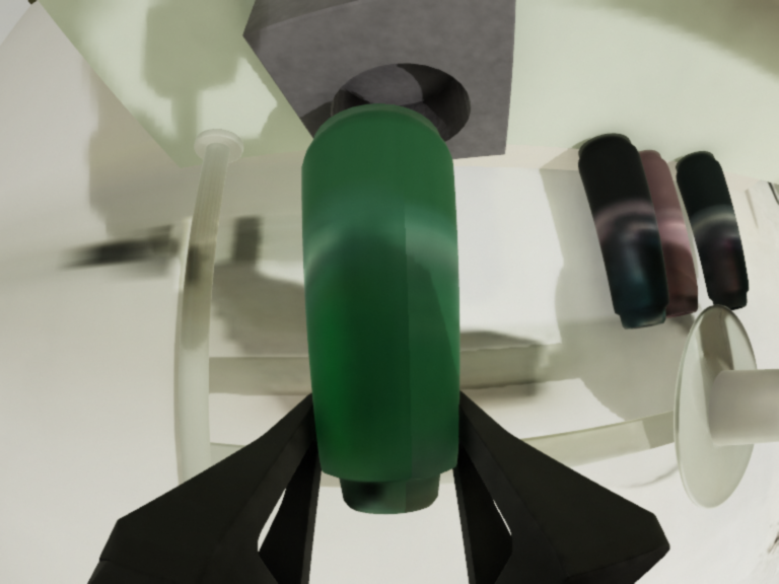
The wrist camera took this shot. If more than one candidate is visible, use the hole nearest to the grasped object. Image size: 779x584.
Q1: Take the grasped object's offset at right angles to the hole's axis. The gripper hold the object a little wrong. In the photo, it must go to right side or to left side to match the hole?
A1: Right side
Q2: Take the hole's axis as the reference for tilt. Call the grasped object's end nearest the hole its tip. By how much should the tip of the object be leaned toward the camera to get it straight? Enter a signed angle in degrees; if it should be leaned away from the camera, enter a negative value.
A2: 5°
